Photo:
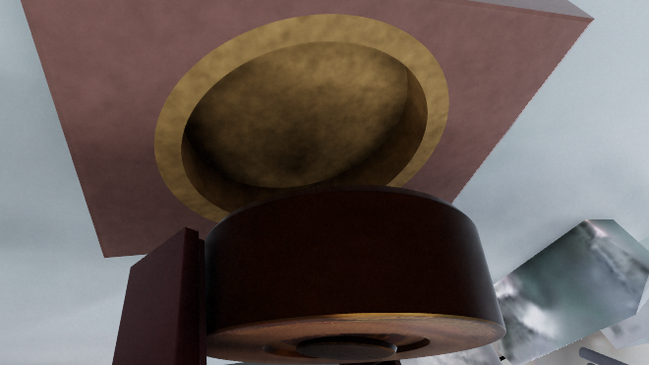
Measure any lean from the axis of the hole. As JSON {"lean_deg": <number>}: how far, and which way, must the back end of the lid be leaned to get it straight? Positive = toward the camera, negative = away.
{"lean_deg": 6}

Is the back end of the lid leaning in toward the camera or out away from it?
away

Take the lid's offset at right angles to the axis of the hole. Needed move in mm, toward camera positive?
8.0 mm

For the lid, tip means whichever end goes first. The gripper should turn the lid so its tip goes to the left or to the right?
So the tip goes to the left.

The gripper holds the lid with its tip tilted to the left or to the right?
The tip is tilted to the right.
